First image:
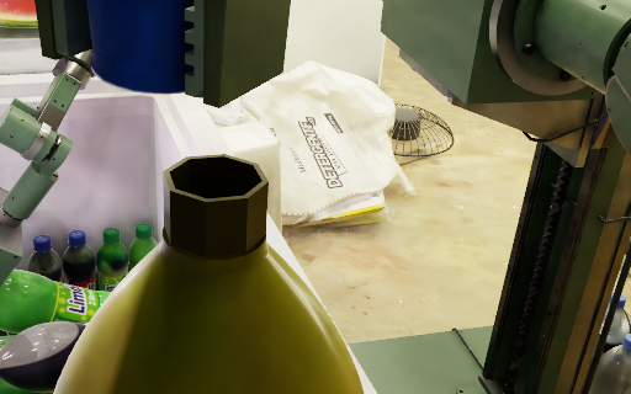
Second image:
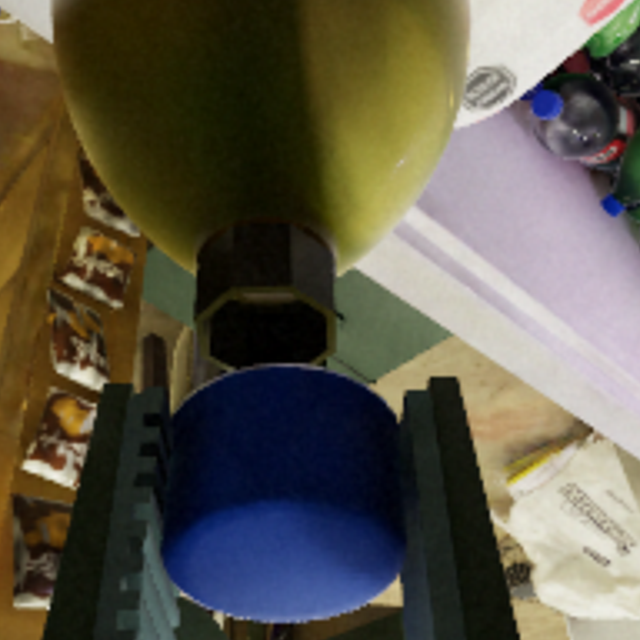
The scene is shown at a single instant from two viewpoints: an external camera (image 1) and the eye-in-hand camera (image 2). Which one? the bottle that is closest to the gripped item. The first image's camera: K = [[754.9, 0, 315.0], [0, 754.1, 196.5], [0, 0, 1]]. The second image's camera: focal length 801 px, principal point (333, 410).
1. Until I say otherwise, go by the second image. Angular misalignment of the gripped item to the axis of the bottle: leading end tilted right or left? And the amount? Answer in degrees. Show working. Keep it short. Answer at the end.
Leading end at (285, 448)
10 mm back along its center line: (284, 509)
If it were straight, that would be at (286, 514)
The difference has a component of 1.4 px left
At about 7.97 px/mm, that's 1.4 / 7.97 = 0.2 mm
Its back end leans asin(0.2 / 10) = 1° that way, so its leading end points right
=> 1° right
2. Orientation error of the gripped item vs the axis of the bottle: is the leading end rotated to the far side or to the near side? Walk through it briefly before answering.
If it were straight, the gripped item would be seen about 56° from end-on
It's seen about 50° from end-on
Its back end leans 56 - 50 = 6° to the near side, so its leading end points to the far side
=> far side
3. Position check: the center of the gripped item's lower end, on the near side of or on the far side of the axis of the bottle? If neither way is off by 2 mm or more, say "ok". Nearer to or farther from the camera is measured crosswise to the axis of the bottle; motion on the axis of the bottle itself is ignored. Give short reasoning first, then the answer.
The second image: leading end at (285, 448), bottle at (265, 336)
The first image: leading end at (169, 59), bottle at (216, 176)
Let g be the gap along the axis, d the offset away from the second image's camera, and s the offset to the right in the second image
s ≈ 2.7 mm
In the second image it looks 14.9 mm out along the axis: 0.75 g + 0.66 d - 0.01 s = 14.9
In the first image it looks -9.9 mm across the axis (right is positive): 0.58 d - 0.81 s = -9.9
Solving: g = 31.6 mm, d = -13.3 mm
=> near side
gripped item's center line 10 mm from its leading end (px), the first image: (166, 12)
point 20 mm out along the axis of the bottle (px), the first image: (217, 98)
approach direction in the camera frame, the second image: [-0.05, -0.80, 0.59]
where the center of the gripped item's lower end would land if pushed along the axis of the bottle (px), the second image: (281, 280)
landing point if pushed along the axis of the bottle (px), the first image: (172, 194)
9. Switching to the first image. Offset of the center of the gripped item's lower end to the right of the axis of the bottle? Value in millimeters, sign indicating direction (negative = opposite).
-10.2
